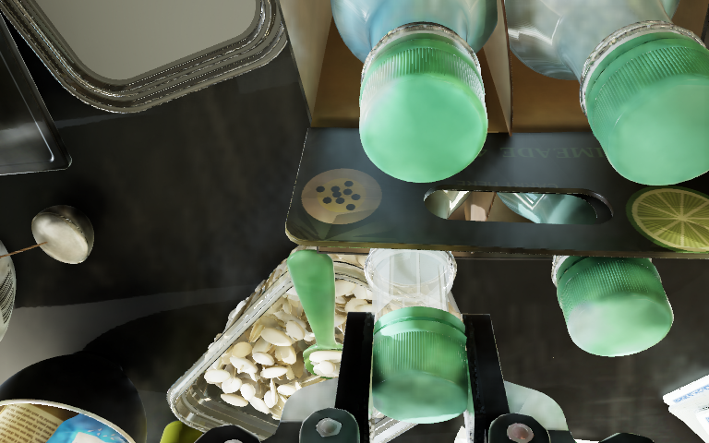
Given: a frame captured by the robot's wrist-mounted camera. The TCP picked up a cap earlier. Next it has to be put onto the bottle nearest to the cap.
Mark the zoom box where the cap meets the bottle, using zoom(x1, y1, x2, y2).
zoom(350, 270, 520, 440)
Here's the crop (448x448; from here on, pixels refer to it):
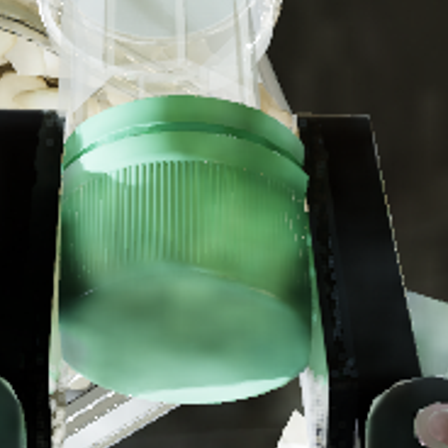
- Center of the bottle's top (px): (160, 127)
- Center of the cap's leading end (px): (182, 168)
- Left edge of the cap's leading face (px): (57, 167)
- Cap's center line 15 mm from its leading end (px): (184, 305)
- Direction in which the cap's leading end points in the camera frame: [0.06, -0.71, 0.70]
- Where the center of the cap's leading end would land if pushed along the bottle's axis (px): (181, 143)
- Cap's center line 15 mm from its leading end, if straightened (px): (186, 298)
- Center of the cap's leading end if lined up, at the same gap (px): (160, 153)
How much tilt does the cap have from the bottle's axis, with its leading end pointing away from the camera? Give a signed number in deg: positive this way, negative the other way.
-5
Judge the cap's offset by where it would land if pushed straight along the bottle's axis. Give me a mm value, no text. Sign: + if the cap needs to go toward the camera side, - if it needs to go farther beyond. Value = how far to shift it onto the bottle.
2
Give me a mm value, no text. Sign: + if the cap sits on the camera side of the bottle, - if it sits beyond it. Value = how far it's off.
-2
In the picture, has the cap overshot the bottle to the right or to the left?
It has overshot to the right.
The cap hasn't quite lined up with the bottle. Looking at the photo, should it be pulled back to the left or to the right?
It should be pulled back to the left.
